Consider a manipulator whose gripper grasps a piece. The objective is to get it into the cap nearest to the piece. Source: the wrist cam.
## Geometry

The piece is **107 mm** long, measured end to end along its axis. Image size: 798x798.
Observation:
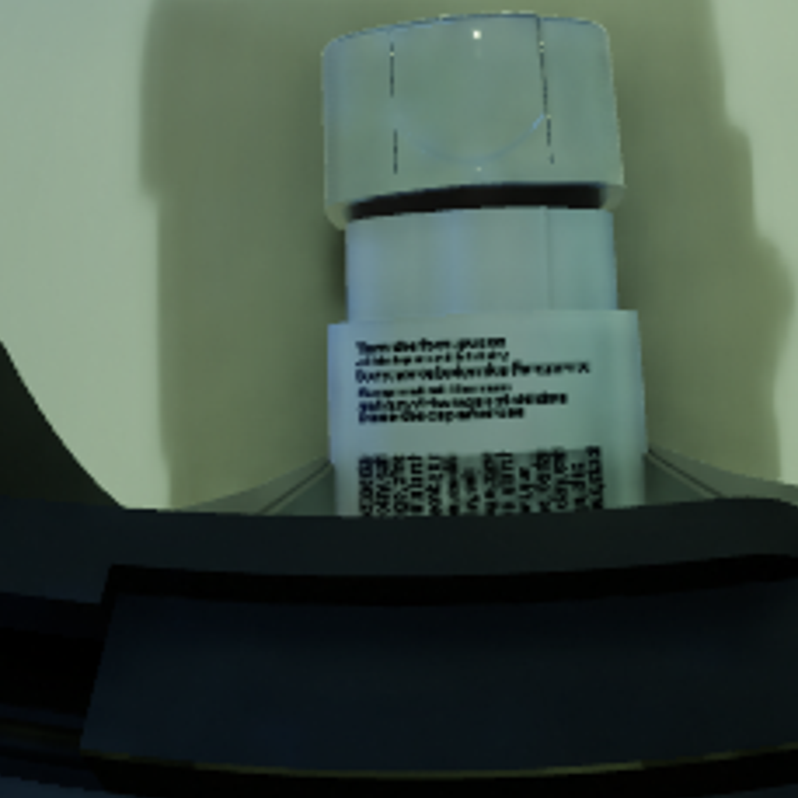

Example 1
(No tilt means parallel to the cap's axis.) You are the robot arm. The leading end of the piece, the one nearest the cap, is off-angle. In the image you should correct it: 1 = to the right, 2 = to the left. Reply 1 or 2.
2

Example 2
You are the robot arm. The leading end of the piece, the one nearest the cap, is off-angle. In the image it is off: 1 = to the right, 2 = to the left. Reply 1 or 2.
1

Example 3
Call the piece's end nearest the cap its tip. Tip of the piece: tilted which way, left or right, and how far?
2° to the right
